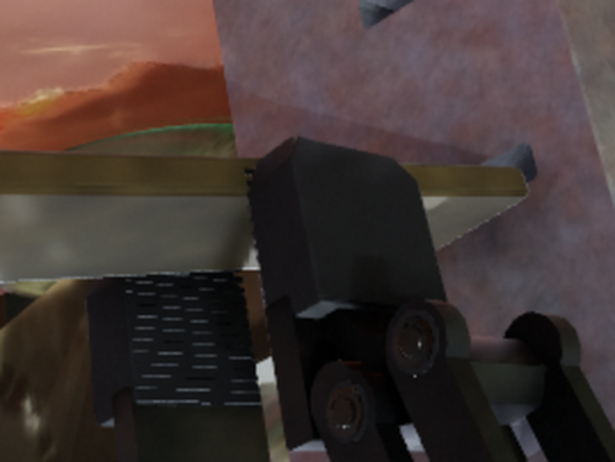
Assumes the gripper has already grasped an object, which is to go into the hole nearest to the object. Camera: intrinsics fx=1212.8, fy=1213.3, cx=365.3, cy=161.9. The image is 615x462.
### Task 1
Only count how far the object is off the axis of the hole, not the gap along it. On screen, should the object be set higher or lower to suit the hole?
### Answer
higher

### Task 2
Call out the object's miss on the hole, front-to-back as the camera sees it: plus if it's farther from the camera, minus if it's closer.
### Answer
-4 mm

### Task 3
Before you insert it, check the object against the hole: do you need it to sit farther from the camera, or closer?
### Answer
Farther

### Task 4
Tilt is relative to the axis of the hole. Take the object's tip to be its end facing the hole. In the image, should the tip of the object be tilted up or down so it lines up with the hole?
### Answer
down

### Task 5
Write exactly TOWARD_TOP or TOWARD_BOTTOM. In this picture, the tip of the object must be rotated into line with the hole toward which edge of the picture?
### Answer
TOWARD_BOTTOM

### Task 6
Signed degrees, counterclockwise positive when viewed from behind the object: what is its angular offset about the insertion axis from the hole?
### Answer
+3.6

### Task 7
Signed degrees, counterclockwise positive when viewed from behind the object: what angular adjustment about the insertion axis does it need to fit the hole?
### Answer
-3.6

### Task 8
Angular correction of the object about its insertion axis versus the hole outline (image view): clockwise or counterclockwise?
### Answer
clockwise
